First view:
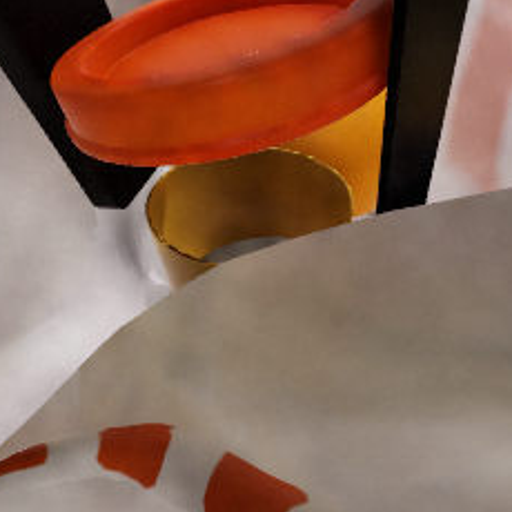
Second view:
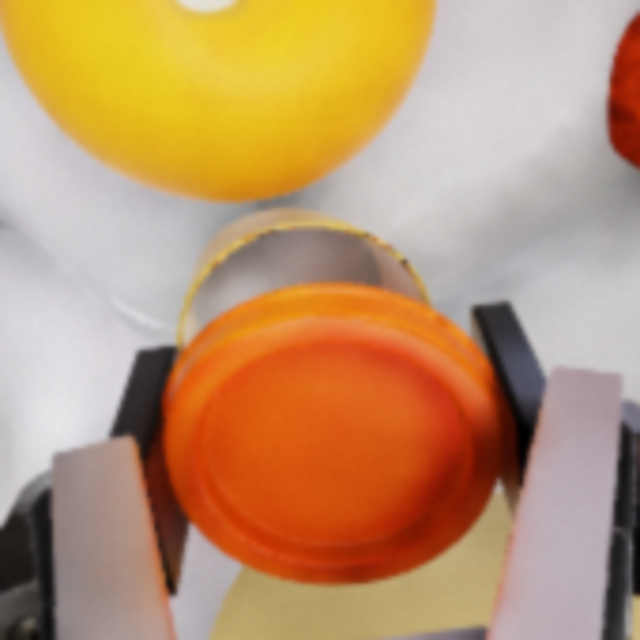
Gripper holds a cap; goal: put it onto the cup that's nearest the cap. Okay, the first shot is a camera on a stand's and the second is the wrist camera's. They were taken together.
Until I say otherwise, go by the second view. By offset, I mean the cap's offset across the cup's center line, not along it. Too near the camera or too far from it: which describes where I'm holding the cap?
Too far from it.

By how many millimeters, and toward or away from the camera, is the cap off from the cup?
4.6 mm away from the camera.

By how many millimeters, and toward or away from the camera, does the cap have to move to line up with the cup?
4.6 mm toward the camera.

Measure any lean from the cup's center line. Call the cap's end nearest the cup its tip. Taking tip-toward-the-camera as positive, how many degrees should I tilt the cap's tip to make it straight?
-2 degrees

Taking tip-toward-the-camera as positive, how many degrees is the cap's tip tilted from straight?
2 degrees

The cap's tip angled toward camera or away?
toward

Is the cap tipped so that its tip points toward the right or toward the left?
Its tip points toward the right.

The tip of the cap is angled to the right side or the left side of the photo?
It is angled to the right side.
